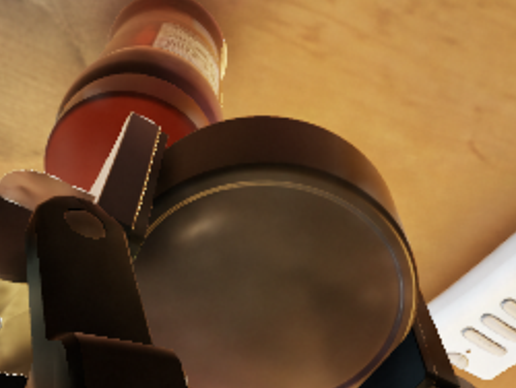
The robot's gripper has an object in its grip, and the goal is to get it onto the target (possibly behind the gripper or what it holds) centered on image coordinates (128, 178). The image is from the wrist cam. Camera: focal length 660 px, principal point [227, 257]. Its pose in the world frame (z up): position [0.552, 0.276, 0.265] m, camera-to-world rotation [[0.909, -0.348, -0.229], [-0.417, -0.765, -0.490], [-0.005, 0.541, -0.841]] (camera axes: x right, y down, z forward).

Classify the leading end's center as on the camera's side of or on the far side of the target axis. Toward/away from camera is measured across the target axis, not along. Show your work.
Leading end at [259, 244], target at [128, 178]
Gap along the axis ≈ 38.3 mm
Pushed straight on, it lands at [253, 157]
Its miss has a component of 36.9 px towards the camera
Scale that way ≈ 3.9 px/mm
Offset = 36.9 / 3.9 = 9.5 mm
So: camera's side

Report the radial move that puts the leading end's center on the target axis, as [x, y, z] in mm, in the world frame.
[-29.0, 7.3, 0.0]

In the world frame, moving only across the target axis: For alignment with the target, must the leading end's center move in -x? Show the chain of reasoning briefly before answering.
Move right ≈ -28.3 mm, along [0.84, -0.54, 0.00]
Move away from the camera ≈ 9.5 mm, along [-0.54, -0.84, 0.00]
x: -28.3 × 0.84 + 9.5 × -0.54 = -28.9 mm
So: yes

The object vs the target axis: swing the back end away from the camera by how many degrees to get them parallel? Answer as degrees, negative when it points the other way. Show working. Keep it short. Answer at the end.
Leading end at [259, 244]
10 mm back along its center line: [260, 276]
If it were straight, that would be at [262, 275]
The difference has a component of 1.0 px away from the camera
At about 4.91 px/mm, that's 1.0 / 4.91 = 0.2 mm
Its back end leans asin(0.2 / 10) = 1° that way, so its leading end points towards the camera
So: -1

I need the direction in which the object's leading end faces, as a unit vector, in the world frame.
[0.03, 0.01, -1.00]

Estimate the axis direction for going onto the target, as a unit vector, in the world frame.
[0.00, 0.00, -1.00]

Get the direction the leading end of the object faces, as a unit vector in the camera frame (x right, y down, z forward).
[0.03, -0.55, 0.83]

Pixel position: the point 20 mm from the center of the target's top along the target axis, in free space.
[116, 220]
